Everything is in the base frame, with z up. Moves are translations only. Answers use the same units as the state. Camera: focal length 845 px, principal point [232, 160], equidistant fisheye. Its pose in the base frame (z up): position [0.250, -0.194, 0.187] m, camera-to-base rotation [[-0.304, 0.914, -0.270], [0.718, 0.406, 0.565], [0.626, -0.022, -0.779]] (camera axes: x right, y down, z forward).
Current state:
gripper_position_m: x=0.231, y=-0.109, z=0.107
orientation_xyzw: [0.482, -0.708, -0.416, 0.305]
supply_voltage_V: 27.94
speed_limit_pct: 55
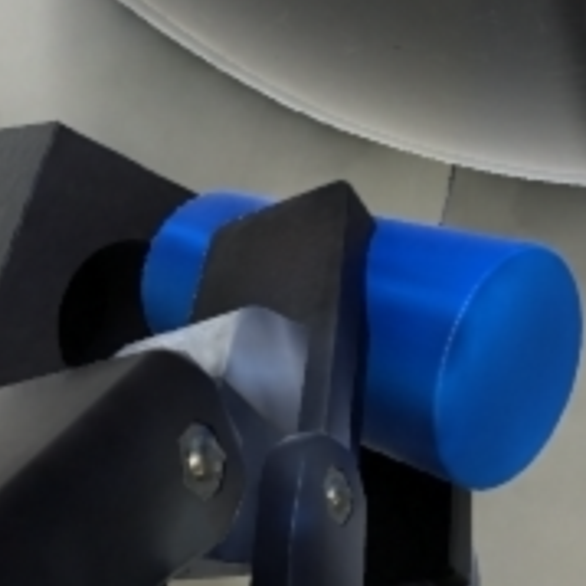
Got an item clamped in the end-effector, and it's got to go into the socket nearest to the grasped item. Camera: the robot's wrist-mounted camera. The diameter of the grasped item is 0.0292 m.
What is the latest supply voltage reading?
27.94 V
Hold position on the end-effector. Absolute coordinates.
x=0.231, y=-0.109, z=0.107
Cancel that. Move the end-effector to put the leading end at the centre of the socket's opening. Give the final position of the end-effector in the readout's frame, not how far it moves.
x=0.241, y=-0.108, z=0.086
